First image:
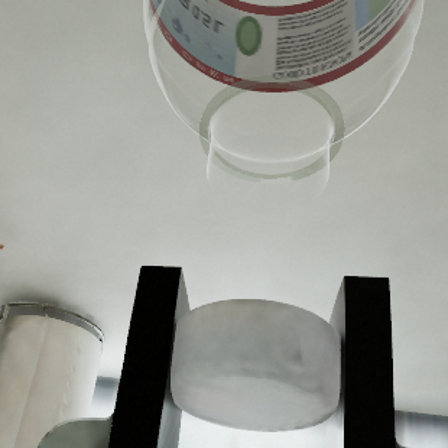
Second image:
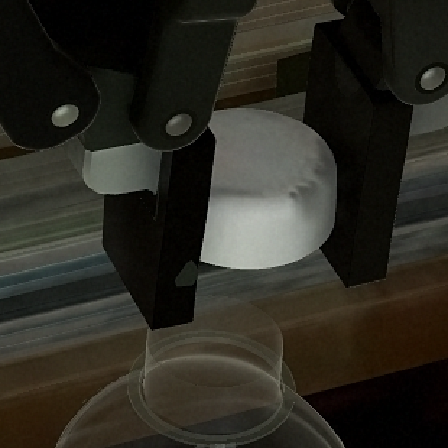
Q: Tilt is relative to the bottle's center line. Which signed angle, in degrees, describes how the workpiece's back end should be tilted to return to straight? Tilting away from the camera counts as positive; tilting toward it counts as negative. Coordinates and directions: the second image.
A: -3.3°

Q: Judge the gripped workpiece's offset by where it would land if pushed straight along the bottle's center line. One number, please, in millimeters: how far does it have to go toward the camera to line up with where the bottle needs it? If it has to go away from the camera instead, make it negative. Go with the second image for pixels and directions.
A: -4.8 mm

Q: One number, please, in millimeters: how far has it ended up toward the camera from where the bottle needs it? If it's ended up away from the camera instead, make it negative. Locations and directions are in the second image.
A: +4.8 mm

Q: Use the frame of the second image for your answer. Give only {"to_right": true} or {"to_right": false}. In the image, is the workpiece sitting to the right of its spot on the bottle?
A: {"to_right": true}

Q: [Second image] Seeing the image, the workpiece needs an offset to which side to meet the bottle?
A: The left
